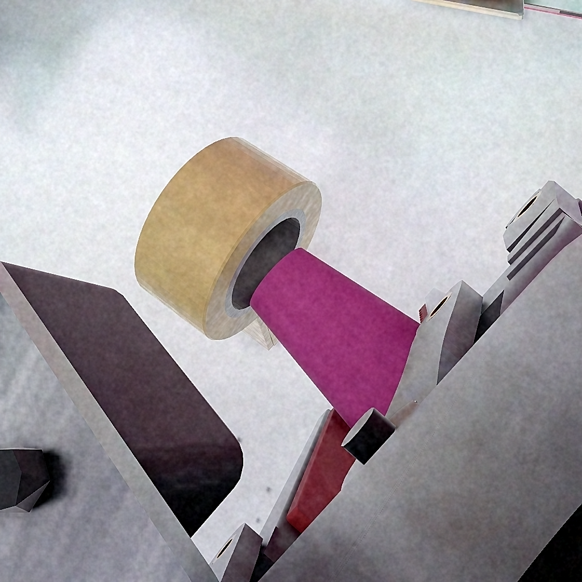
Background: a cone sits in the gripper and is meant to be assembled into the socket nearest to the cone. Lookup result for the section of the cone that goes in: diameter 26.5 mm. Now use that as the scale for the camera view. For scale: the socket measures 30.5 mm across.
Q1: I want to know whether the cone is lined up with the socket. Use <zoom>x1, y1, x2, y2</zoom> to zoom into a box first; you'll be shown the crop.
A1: <zoom>150, 140, 480, 470</zoom>
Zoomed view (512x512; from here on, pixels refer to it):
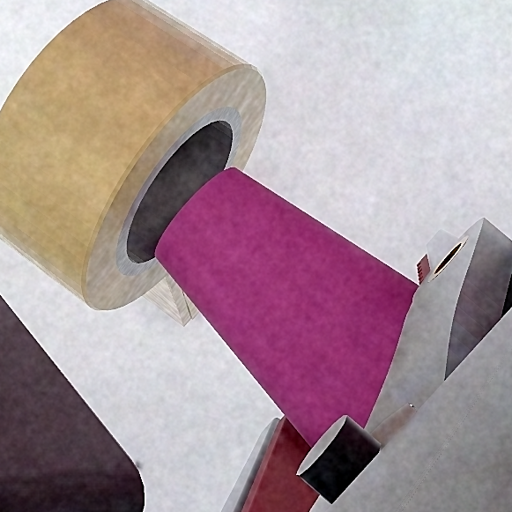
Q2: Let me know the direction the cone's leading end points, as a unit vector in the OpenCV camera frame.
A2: [-0.74, -0.65, 0.20]
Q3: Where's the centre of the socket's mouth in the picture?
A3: [181, 193]
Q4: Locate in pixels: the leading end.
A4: [196, 213]
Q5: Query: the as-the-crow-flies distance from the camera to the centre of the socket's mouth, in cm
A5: 18.3 cm
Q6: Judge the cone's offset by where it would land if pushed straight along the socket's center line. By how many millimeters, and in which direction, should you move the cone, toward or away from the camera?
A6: 1.8 mm away from the camera
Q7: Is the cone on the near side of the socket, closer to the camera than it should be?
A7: Yes
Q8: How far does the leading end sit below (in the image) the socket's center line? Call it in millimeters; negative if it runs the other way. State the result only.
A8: 1.5
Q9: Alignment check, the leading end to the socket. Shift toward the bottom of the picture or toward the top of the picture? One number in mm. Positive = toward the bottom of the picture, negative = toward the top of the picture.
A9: -1.5
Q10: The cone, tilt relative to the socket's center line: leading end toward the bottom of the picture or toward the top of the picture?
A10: Up
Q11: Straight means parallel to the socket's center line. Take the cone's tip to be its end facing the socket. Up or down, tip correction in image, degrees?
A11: Down 6.4°
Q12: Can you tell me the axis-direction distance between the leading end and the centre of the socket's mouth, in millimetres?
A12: 5.1 mm
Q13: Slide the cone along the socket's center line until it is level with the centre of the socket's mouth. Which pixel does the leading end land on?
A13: [174, 198]
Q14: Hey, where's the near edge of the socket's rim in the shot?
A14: [156, 175]
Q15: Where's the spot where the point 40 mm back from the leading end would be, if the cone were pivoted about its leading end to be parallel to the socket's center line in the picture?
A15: [384, 343]
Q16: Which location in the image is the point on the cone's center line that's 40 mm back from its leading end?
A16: [368, 364]
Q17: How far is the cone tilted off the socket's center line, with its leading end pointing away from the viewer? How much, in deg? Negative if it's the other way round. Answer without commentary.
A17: -4.5
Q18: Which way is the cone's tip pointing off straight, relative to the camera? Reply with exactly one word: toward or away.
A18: toward
